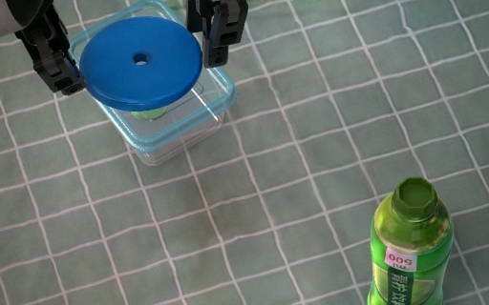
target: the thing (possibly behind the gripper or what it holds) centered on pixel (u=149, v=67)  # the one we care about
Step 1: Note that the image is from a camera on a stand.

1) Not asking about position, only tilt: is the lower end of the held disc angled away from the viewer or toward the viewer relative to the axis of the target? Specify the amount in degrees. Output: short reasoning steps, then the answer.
If it were straight, the held disc would be seen about 36° from end-on
It's seen about 43° from end-on
Its top leans 43 - 36 = 7° away from the viewer, so its lower end points toward the viewer
Answer: 7° toward
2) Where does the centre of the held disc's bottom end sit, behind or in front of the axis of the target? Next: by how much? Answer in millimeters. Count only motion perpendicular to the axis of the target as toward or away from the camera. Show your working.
Lower end at (141, 67), target at (149, 67)
Gap along the axis ≈ 8.4 mm
Pushed straight on, it lands at (142, 72)
Its miss has a component of 4.5 px toward the viewer
Scale that way ≈ 0.91 px/mm
Offset = 4.5 / 0.91 = 4.9 mm
Answer: 4.9 mm in front
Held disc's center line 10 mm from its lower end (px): (140, 59)
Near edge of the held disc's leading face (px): (146, 112)
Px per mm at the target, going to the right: 1.1
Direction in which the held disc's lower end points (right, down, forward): [0.06, 0.64, 0.76]
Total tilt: 7°
